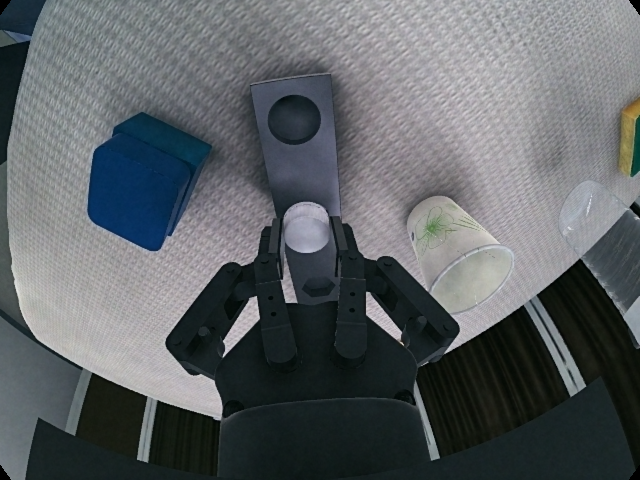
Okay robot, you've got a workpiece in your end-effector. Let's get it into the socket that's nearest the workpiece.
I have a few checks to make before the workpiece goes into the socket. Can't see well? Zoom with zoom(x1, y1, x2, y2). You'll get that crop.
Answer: zoom(260, 160, 360, 260)
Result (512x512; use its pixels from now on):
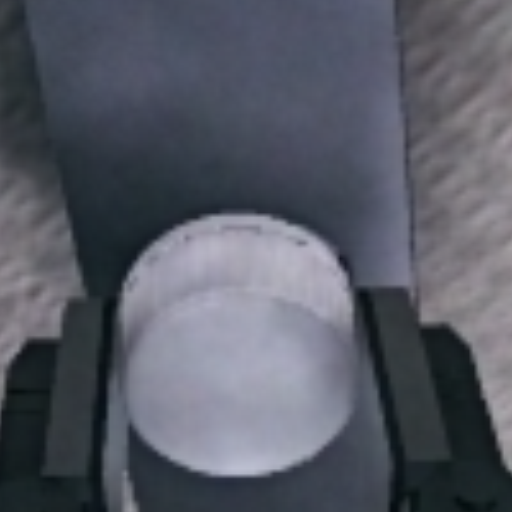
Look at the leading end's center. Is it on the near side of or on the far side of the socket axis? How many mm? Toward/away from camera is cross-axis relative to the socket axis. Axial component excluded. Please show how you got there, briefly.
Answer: Leading end at (236, 310), socket at (249, 312)
Gap along the axis ≈ 9.5 mm
Pushed straight in, it lands at (233, 272)
Its miss has a component of 40.3 px to the near side
Scale that way ≈ 5.65 px/mm
Offset = 40.3 / 5.65 = 7.1 mm
Answer: Near side, 7.1 mm
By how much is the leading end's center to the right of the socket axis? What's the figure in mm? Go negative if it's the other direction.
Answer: -1.9
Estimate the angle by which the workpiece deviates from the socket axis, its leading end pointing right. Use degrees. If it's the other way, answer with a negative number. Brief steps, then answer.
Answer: Leading end at (236, 310)
10 mm back along its center line: (238, 354)
If it were straight, that would be at (238, 353)
The difference has a component of 0.8 px left
At about 7.52 px/mm, that's 0.8 / 7.52 = 0.1 mm
Its rear end leans asin(0.1 / 10) = 1° that way, so its leading end points right
Answer: 1
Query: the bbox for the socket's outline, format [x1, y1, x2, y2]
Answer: [138, 217, 359, 398]
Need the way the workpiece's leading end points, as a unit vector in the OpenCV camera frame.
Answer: [-0.07, -0.63, 0.77]
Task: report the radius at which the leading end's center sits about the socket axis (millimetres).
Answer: 7.4 mm
